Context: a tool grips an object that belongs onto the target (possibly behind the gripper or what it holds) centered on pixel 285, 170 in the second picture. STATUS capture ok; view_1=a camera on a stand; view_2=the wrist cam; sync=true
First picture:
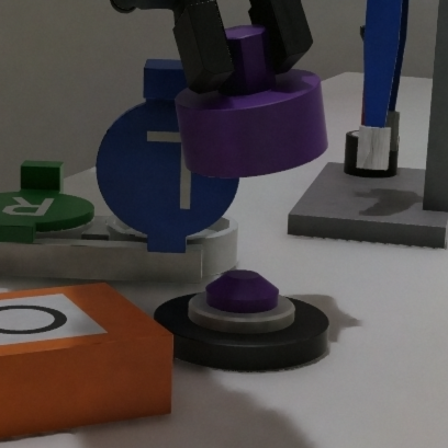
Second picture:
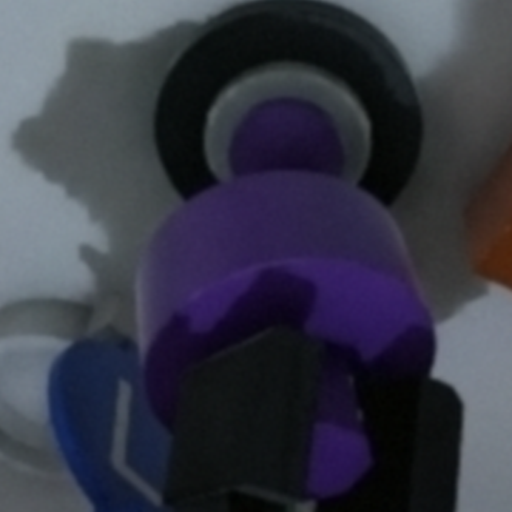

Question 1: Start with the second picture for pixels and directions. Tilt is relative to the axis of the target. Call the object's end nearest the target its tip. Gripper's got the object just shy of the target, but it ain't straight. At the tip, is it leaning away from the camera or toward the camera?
Toward
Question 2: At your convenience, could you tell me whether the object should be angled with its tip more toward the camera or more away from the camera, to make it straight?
Away
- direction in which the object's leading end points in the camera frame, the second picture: [-0.11, -0.63, 0.77]
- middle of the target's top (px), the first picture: (242,274)
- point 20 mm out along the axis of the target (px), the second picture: (280,239)
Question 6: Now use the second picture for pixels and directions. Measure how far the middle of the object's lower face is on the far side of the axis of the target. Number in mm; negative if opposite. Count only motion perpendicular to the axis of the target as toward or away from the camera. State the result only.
-2.2
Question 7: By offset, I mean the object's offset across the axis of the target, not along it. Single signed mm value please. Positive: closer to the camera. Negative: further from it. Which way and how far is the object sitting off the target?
2.2
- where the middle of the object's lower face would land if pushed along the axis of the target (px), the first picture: (251,275)
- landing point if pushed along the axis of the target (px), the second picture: (281,159)
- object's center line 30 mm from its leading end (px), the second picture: (307,447)
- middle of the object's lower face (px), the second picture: (272,280)
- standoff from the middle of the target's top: 33.3 mm
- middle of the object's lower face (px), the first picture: (256,154)
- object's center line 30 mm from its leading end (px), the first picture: (240,42)
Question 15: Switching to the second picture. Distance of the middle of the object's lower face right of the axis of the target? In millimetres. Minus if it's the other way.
-0.8
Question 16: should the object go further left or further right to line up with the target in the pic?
further right
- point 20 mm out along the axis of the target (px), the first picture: (245,202)
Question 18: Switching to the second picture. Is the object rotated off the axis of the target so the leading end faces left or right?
left
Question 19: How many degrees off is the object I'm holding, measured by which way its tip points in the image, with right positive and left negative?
-11°
